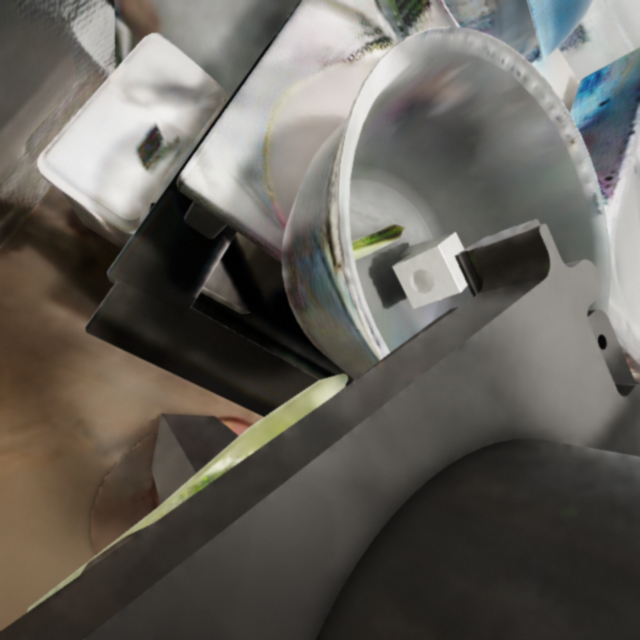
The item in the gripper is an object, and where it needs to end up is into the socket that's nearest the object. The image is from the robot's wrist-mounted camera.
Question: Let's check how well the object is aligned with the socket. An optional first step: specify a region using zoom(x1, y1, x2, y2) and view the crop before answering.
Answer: zoom(250, 190, 500, 440)
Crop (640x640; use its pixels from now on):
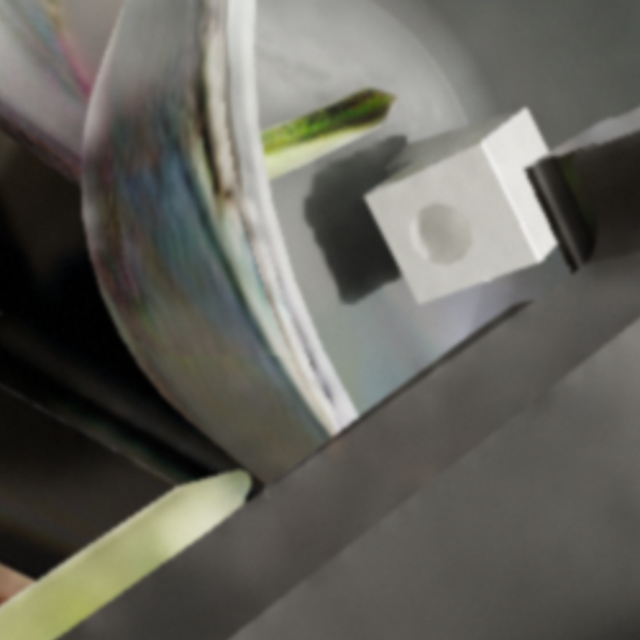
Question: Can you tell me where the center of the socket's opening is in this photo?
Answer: x=440, y=234
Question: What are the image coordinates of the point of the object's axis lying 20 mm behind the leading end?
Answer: x=179, y=534
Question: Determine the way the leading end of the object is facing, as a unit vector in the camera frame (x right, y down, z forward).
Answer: [0.62, -0.40, 0.68]
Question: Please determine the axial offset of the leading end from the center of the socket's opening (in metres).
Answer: 0.1178
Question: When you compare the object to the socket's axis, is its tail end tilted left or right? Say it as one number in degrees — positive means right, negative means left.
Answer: -4
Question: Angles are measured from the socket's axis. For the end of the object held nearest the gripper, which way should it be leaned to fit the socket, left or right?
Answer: right
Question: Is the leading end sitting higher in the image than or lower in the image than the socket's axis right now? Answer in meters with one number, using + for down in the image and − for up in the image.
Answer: +0.0088
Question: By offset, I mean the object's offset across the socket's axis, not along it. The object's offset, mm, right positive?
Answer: 6.1 mm
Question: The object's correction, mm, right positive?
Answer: -6.1 mm
